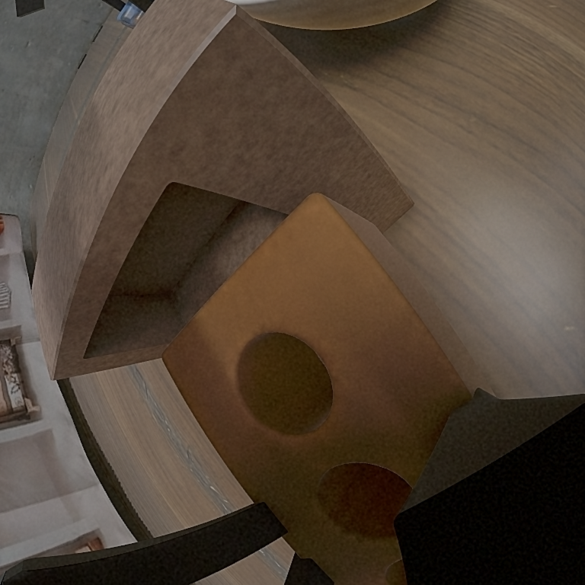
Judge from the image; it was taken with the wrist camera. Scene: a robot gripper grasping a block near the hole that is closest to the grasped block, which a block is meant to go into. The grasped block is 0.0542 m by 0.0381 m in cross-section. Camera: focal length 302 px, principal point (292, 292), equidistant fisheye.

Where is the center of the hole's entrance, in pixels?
(183, 290)
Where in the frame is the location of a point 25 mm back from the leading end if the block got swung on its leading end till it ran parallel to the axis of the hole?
(325, 370)
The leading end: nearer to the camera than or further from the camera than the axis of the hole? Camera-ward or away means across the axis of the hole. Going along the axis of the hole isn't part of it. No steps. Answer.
further
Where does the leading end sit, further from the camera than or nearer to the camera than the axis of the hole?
further
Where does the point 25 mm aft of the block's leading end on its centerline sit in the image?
(327, 369)
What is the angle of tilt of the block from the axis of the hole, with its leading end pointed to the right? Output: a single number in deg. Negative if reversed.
-1
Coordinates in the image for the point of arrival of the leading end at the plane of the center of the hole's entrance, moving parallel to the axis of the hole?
(251, 258)
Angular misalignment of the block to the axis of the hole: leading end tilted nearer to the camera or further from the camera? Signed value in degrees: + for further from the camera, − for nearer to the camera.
-3
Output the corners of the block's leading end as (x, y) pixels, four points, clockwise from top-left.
(314, 186), (371, 220), (247, 329), (158, 355)
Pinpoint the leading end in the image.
(268, 283)
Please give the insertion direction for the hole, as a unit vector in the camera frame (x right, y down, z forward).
[-0.54, -0.79, 0.29]
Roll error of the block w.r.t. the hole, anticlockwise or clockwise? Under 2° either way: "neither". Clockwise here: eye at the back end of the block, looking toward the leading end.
neither
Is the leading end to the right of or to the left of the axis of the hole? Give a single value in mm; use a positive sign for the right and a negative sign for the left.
18.9
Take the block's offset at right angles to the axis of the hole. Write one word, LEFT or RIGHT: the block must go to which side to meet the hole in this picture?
LEFT
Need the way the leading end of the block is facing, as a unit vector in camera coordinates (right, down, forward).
[-0.56, -0.80, 0.23]
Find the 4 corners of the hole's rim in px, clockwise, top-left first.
(169, 180), (303, 219), (192, 338), (82, 359)
